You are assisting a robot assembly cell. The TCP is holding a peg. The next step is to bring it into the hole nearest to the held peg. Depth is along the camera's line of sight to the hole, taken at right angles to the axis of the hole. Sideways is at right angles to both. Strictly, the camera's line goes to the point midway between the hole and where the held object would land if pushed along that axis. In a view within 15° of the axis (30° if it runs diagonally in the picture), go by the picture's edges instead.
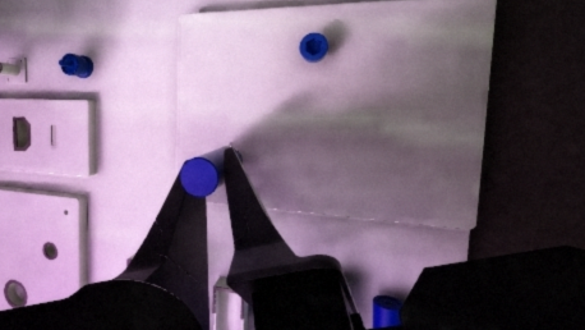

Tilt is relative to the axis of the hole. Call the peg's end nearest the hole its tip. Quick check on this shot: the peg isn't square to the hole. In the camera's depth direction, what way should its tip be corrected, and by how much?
Toward the camera, 2°
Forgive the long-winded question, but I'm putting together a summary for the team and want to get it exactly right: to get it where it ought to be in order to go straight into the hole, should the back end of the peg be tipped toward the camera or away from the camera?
Away
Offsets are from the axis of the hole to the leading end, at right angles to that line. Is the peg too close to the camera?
Yes.
